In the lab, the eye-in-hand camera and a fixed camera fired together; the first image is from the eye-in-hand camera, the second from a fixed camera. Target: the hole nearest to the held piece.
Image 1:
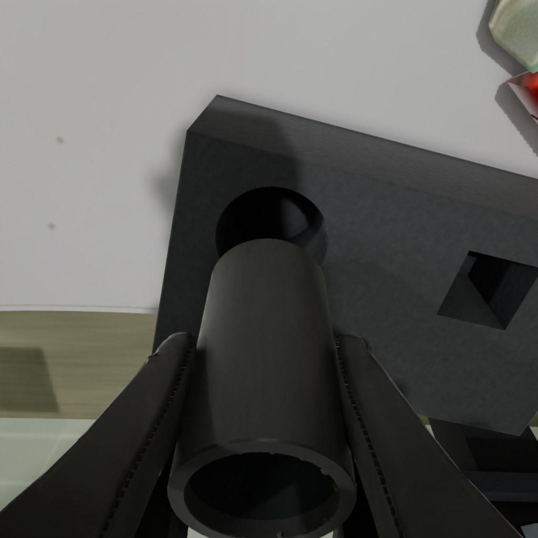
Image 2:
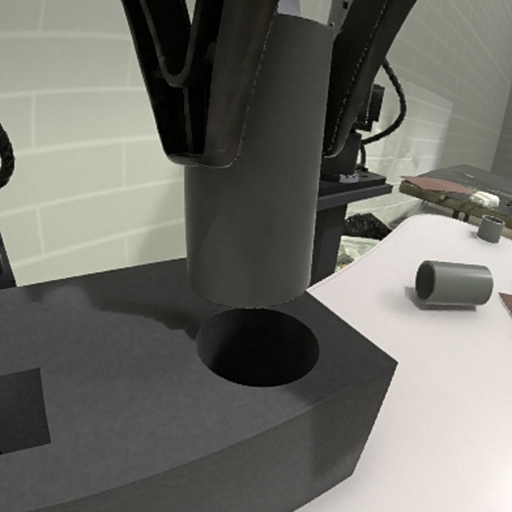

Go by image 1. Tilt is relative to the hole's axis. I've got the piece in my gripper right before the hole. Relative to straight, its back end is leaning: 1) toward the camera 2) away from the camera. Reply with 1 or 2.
2

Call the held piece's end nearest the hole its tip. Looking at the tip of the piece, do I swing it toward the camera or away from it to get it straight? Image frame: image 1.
Away

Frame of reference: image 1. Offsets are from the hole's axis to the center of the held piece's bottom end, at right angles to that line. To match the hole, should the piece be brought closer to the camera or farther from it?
Closer
